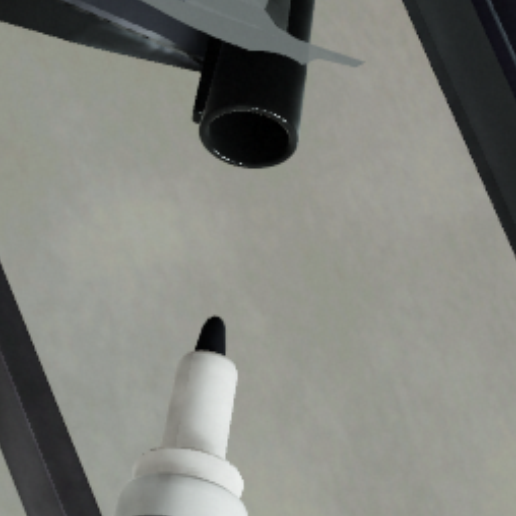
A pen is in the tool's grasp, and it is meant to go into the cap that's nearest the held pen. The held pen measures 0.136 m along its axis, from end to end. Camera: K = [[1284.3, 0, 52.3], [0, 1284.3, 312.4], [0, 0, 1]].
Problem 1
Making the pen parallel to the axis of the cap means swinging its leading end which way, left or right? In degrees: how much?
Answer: 0°
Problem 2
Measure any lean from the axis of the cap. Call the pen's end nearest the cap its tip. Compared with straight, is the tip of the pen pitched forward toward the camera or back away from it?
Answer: The tip is pitched back away from the camera.
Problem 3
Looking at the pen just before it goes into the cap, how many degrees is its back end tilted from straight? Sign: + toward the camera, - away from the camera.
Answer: +6°
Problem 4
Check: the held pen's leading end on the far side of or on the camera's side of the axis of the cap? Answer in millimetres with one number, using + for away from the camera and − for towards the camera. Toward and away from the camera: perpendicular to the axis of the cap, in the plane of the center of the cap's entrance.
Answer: -8.4
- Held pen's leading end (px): [216, 317]
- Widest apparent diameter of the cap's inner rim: 83 px
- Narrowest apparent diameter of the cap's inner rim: 50 px
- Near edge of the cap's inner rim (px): [252, 113]
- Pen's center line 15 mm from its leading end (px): [198, 419]
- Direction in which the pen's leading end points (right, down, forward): [0.21, -0.80, 0.57]
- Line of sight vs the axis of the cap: 53°
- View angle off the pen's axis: 54°
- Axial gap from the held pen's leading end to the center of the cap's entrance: 34.5 mm
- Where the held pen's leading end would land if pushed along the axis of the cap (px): [256, 102]
